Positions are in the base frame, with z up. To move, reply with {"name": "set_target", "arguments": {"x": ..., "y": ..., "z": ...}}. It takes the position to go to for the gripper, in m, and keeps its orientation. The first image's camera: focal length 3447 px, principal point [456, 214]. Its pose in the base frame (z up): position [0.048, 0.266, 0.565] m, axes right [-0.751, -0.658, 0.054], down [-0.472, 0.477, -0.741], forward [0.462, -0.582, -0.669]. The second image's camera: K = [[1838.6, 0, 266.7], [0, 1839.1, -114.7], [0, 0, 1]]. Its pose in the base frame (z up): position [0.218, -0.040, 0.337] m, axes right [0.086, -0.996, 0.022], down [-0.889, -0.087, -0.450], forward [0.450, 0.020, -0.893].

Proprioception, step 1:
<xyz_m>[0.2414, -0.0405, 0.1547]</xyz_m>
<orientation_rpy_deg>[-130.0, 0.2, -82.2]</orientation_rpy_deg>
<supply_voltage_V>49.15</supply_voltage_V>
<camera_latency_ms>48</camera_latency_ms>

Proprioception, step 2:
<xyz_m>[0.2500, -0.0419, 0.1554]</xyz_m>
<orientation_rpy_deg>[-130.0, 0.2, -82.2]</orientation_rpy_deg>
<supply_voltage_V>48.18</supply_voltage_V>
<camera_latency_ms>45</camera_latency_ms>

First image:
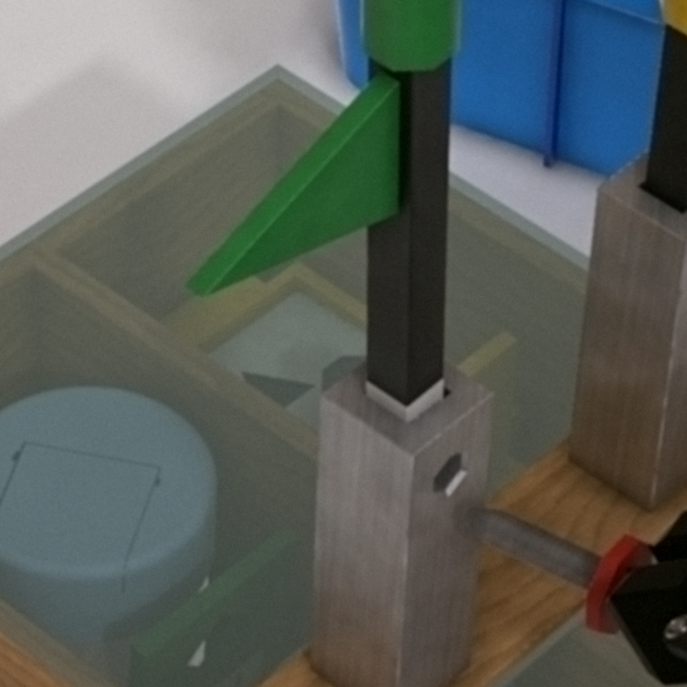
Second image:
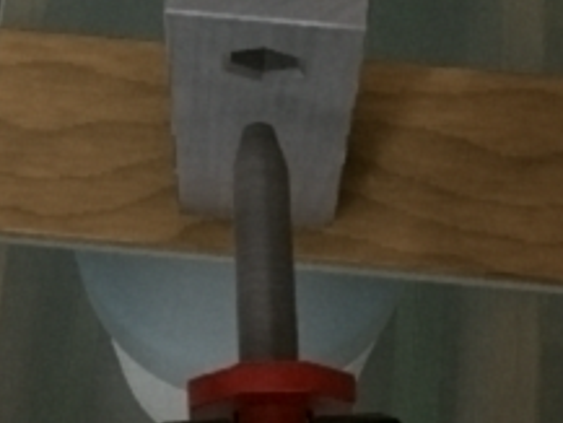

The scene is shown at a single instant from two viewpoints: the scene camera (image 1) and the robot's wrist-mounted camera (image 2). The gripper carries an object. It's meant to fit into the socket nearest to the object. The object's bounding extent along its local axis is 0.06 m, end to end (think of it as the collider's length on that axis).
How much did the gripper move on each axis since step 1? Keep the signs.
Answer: [0.0086, -0.0014, 0.0007]
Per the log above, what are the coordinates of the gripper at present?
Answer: [0.2500, -0.0419, 0.1554]
